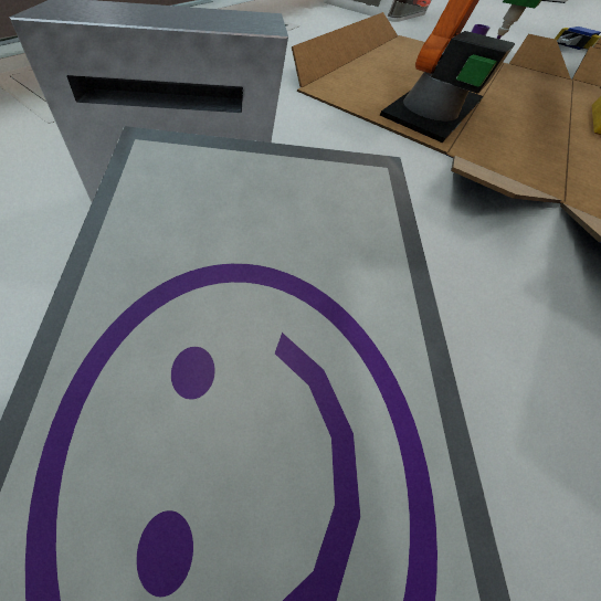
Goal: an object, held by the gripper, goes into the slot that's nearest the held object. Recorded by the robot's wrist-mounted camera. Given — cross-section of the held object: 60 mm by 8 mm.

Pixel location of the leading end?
(259, 151)
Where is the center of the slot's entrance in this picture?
(157, 94)
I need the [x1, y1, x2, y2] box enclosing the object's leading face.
[123, 125, 401, 176]
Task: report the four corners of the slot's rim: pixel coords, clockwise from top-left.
(66, 75), (243, 86), (241, 113), (76, 102)
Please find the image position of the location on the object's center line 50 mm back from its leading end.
(236, 448)
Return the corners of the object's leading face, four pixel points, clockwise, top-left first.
(123, 125), (401, 156), (383, 176), (133, 147)
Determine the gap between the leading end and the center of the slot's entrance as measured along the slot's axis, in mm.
44.6 mm
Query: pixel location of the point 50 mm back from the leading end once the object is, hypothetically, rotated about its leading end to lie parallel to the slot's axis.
(272, 464)
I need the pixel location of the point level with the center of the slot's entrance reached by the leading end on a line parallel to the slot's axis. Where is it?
(256, 71)
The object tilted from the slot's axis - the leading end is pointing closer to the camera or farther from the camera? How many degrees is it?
Closer, 15°
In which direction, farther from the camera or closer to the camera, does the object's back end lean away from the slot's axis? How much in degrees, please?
Farther, 15°
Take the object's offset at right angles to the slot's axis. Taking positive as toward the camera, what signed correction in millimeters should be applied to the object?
-20.0 mm
